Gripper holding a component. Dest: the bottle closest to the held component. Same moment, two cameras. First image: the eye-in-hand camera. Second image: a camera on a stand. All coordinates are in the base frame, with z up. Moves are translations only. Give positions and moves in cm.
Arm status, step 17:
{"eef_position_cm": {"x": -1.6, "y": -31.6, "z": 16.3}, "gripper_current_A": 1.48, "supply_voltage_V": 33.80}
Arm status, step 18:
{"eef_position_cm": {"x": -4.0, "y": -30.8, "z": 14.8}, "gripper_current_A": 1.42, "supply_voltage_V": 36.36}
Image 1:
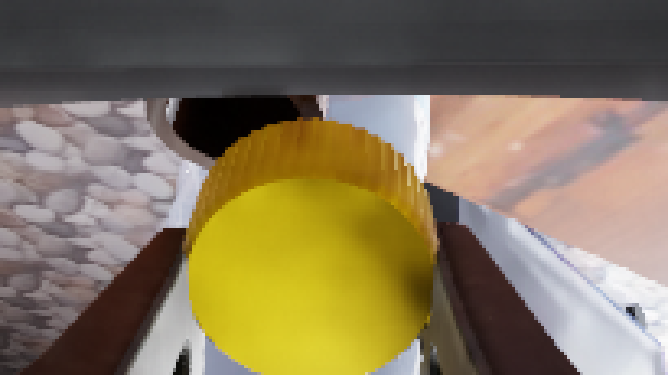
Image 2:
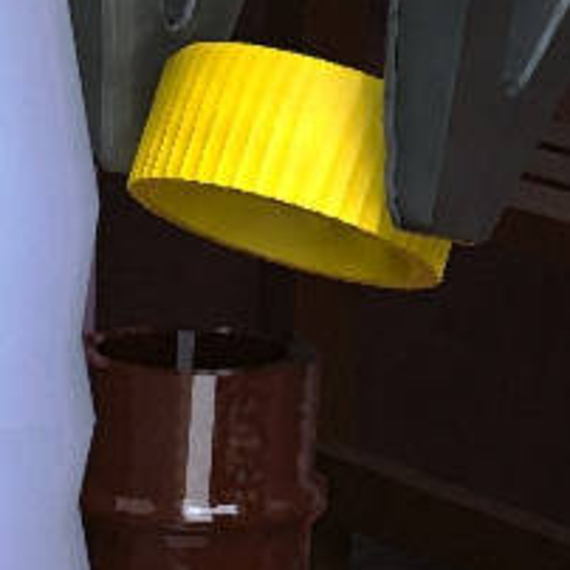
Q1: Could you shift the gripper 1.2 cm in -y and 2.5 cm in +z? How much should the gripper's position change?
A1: {"x": 0.0, "y": -1.2, "z": 2.5}

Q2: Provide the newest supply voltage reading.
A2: 36.36 V

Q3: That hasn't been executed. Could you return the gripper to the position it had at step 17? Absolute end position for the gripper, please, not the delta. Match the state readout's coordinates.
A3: {"x": -1.6, "y": -31.6, "z": 16.3}

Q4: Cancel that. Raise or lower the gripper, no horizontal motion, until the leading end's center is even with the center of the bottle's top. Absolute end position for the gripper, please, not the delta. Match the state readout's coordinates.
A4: {"x": -4.0, "y": -30.8, "z": 13.5}
